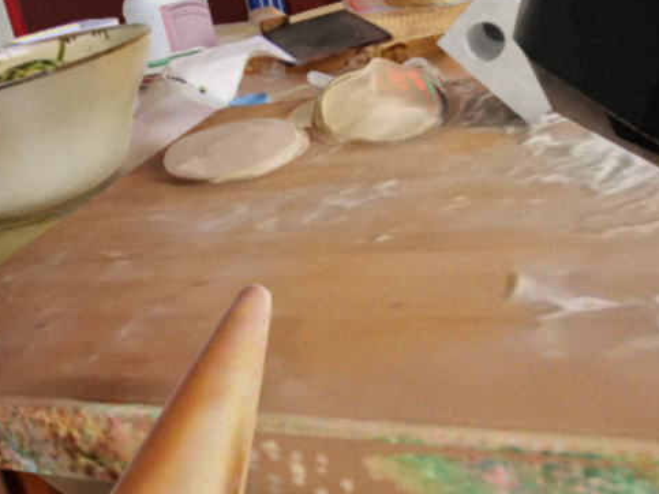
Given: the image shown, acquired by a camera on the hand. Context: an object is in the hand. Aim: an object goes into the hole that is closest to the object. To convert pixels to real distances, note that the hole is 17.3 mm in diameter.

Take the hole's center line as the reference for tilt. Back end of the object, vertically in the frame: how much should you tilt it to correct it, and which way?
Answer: 9°, up
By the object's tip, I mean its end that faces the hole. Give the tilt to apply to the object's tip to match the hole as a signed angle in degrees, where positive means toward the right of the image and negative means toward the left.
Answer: +12°
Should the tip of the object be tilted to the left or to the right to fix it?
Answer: The tip should be tilted to the right.
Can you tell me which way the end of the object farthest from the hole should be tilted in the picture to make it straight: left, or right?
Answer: Left
